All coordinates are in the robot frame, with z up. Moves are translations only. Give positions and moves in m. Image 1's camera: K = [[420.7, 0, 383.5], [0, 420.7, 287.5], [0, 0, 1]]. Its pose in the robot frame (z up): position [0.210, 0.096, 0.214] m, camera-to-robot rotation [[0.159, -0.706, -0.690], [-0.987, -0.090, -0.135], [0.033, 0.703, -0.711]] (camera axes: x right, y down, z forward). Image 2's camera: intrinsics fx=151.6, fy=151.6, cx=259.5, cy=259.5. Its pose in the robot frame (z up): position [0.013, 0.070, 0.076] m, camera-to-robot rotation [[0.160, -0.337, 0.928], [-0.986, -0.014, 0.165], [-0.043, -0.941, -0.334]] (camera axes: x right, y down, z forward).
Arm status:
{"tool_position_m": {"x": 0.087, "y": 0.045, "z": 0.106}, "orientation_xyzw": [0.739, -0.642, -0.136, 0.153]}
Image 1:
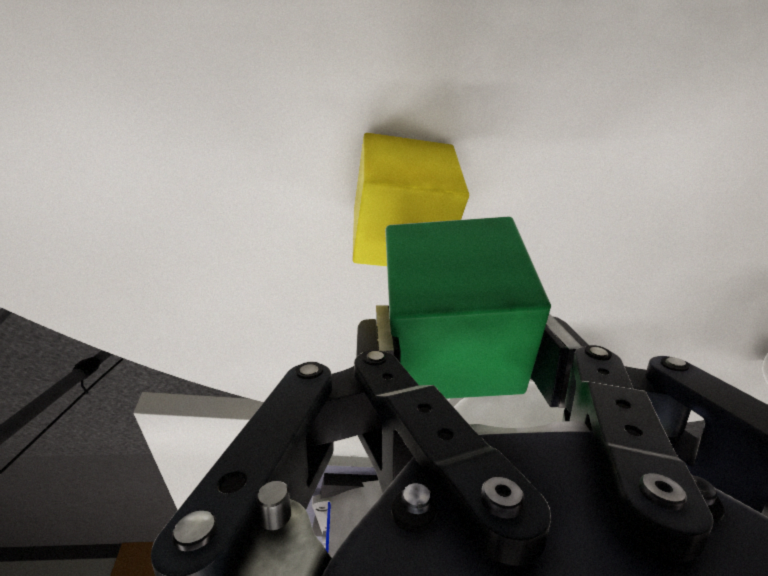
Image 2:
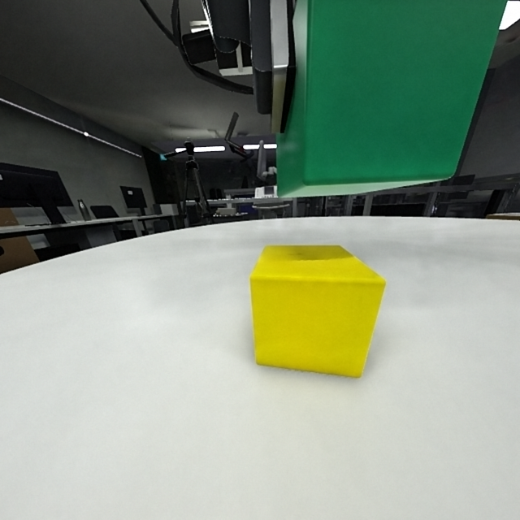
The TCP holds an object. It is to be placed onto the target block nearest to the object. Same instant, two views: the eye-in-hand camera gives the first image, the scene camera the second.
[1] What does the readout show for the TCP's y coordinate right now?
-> 0.045

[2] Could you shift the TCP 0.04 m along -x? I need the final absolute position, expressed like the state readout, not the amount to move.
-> {"x": 0.047, "y": 0.045, "z": 0.106}
